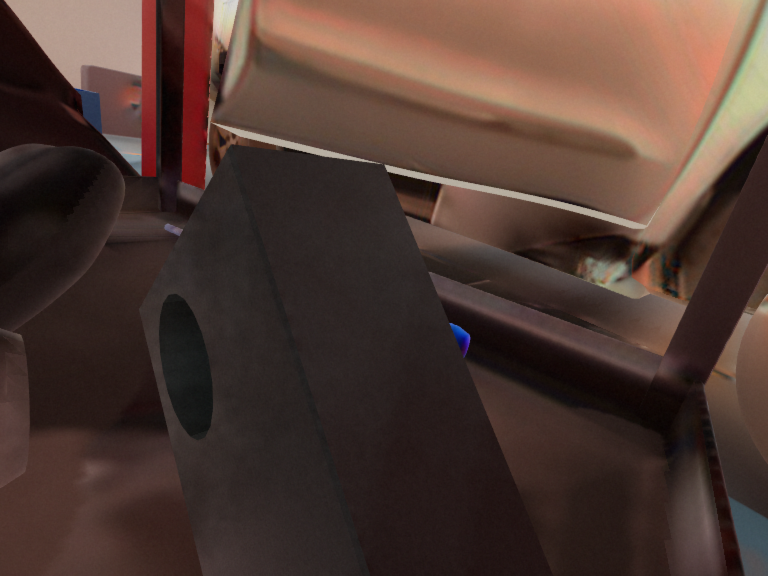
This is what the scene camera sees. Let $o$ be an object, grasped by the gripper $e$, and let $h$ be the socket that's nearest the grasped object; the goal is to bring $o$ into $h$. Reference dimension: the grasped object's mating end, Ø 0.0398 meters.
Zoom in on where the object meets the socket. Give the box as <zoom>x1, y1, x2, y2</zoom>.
<zoom>0, 210, 310, 520</zoom>
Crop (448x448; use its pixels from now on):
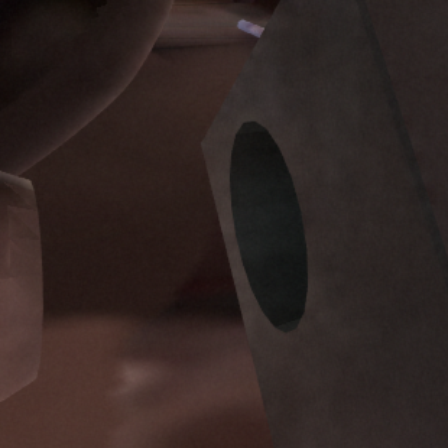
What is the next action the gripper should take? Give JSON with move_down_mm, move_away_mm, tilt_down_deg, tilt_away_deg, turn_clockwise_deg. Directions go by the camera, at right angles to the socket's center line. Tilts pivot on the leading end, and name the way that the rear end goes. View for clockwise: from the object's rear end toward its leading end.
{"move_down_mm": 0.3, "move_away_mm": -23.6, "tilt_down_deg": 6, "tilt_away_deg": 4, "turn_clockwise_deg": 0}
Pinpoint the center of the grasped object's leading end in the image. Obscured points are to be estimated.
[29, 278]
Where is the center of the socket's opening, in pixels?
[264, 225]
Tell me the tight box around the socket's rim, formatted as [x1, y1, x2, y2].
[230, 120, 307, 332]
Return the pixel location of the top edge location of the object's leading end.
[27, 176]
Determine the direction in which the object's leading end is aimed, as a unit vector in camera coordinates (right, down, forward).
[0.69, 0.00, 0.72]
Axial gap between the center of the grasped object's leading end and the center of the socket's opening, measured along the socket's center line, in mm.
34 mm
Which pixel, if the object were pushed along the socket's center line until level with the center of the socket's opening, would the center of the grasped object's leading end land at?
[230, 232]
